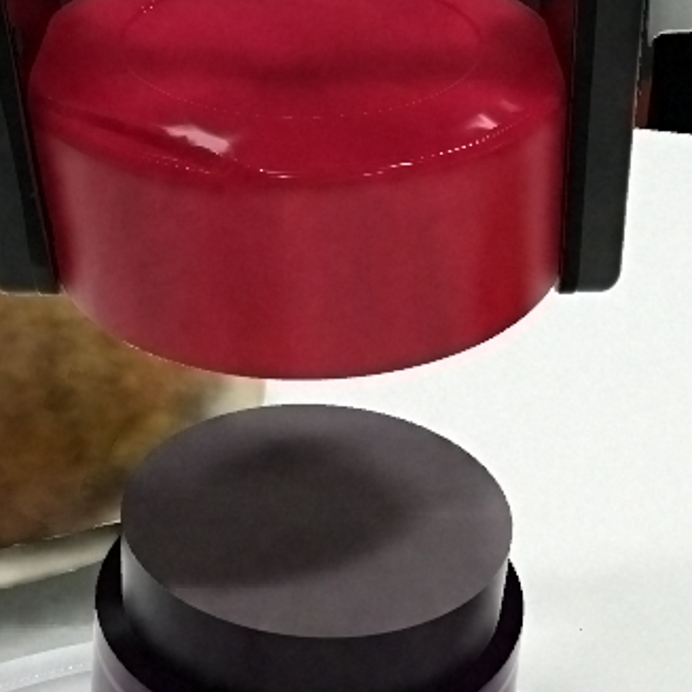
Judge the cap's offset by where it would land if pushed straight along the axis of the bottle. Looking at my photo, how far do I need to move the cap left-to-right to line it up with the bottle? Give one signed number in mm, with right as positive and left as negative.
+2.3 mm
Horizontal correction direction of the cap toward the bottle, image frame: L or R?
R
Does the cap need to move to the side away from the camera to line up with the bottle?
No
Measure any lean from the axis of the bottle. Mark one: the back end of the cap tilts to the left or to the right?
left
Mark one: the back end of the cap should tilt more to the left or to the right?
right
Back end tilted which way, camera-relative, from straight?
Toward the camera.
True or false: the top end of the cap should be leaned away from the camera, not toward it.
True
